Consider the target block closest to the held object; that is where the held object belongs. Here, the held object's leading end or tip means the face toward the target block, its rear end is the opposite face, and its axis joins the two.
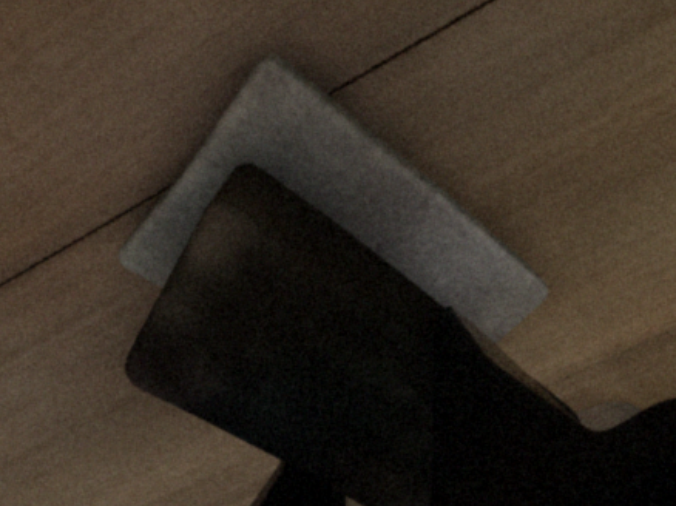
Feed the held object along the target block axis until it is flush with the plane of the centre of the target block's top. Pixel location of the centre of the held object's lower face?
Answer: [377, 326]
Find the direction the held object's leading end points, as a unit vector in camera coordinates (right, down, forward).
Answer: [0.00, -0.41, 0.91]
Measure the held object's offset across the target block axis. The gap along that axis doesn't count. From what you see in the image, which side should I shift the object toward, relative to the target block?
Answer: The left
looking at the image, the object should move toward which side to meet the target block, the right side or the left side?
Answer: the left side
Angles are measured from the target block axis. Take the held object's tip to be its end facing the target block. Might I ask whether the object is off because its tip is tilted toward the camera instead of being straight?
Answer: No
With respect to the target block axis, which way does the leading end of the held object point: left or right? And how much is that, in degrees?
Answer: 5° right
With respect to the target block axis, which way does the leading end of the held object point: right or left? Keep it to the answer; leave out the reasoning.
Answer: right
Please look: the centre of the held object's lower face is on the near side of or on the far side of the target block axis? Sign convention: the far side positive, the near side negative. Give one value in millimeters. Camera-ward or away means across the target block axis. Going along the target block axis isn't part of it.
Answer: 19.0
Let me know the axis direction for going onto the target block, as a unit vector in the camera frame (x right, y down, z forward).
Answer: [-0.10, -0.44, 0.89]
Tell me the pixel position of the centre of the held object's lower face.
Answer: [385, 359]
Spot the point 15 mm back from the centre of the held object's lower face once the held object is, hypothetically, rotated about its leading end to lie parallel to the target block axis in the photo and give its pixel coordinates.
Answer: [396, 403]
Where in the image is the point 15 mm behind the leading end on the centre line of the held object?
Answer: [390, 401]
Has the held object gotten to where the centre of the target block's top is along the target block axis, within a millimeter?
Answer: no
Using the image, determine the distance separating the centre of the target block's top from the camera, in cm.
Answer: 13.0 cm
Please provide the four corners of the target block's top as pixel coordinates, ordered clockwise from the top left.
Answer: [266, 55], [559, 296], [408, 422], [112, 264]
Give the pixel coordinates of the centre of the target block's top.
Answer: [354, 281]
